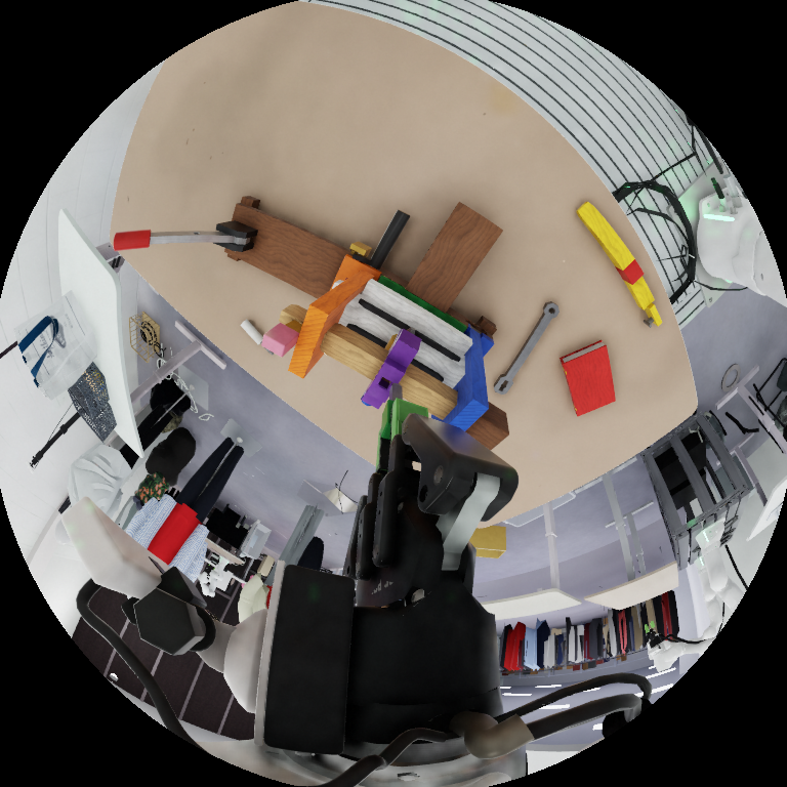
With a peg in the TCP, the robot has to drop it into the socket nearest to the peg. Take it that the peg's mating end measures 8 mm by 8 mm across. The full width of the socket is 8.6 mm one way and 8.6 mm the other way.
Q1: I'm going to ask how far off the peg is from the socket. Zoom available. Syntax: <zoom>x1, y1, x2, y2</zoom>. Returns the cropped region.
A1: <zoom>340, 320, 450, 430</zoom>
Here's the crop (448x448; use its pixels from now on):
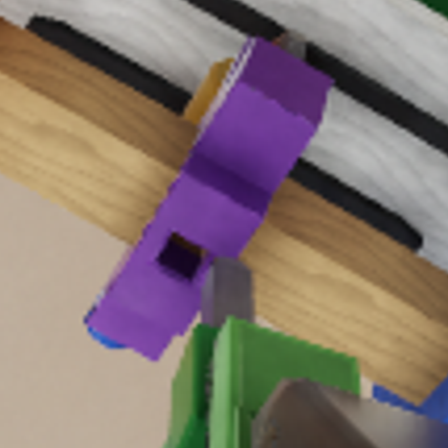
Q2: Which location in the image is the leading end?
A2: (226, 267)
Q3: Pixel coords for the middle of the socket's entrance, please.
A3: (181, 259)
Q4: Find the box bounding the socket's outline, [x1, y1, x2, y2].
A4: [151, 231, 212, 286]
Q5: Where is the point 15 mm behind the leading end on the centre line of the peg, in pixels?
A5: (226, 315)
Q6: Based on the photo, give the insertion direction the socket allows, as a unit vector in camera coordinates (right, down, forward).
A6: [0.21, -0.59, 0.78]
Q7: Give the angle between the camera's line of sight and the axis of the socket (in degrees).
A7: 37 degrees
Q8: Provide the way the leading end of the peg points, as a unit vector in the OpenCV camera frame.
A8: [0.01, -0.61, 0.80]
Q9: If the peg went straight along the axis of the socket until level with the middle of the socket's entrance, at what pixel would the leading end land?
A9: (230, 257)
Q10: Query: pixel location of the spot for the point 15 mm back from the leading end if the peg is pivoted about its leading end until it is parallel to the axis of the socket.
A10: (210, 313)
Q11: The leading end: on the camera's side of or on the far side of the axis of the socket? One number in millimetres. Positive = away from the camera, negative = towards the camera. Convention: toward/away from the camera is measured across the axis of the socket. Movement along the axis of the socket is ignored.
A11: -4.7
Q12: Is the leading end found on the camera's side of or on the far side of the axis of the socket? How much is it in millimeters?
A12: camera's side, 4.7 mm
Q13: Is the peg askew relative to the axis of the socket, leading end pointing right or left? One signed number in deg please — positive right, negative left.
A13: -11
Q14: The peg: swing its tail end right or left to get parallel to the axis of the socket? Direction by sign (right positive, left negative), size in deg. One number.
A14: -11
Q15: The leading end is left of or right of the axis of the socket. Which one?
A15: right
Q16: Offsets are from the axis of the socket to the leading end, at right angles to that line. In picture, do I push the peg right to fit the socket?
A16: No
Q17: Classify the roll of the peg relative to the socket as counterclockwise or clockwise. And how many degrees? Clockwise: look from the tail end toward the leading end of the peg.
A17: Unclear from this view: probably between 16 degrees clockwise and 15 degrees counterclockwise. A closer look or another angle would help.
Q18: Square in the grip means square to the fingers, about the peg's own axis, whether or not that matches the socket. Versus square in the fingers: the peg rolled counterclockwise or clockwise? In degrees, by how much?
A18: Unclear from this view: probably between 10 degrees clockwise and 21 degrees counterclockwise. I'd look again from closer, or from another side.
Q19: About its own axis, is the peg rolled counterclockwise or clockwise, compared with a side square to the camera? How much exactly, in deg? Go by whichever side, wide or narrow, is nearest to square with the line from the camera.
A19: Can't tell exactly from this view: probably between 39 degrees clockwise and 8 degrees clockwise. I'd look again from closer, or from another side.
